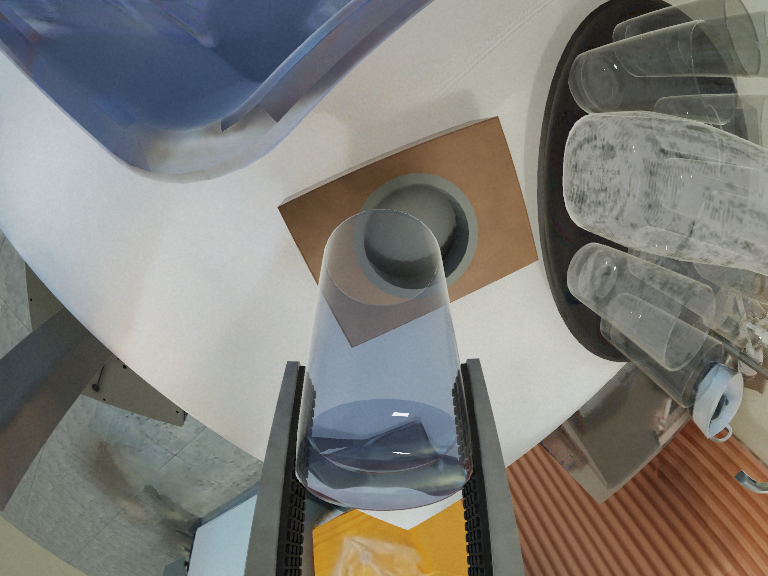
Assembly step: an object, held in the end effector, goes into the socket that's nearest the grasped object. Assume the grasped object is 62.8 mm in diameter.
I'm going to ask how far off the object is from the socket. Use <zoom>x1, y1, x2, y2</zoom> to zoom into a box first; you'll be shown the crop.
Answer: <zoom>250, 106, 720, 576</zoom>
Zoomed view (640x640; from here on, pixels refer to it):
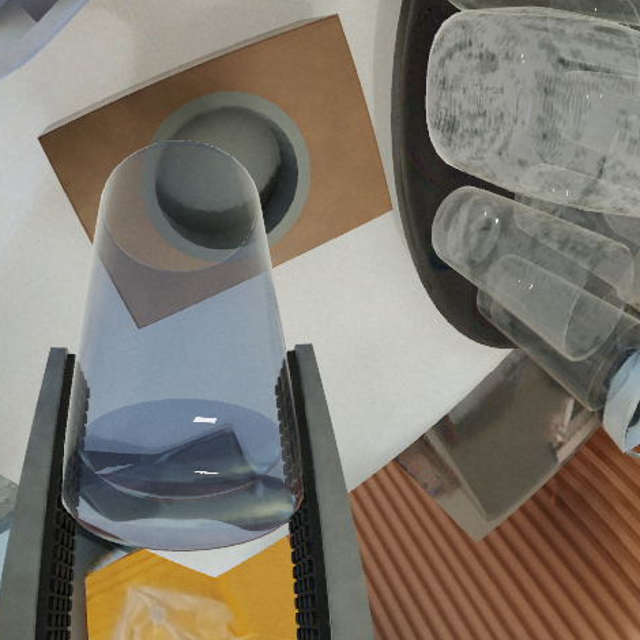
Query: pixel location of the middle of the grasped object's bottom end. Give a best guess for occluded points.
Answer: [180, 211]
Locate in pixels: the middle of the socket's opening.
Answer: [229, 180]
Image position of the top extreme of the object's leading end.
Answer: [180, 138]
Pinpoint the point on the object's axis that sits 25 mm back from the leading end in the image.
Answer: [180, 249]
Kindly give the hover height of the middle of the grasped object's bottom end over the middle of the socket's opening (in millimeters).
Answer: 14.9
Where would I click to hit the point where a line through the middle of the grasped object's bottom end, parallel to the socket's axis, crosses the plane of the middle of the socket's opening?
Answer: [174, 201]
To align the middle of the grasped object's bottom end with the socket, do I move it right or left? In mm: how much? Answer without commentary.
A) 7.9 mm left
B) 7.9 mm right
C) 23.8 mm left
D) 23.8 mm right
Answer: D
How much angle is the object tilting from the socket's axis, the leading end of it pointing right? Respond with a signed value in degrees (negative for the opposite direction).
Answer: 9
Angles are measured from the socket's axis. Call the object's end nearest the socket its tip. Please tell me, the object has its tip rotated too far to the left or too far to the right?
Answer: Too far to the right.
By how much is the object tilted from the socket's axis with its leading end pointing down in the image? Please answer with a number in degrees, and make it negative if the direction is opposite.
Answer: -15
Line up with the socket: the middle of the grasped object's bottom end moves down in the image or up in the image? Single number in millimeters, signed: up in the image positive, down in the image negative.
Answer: 8.2
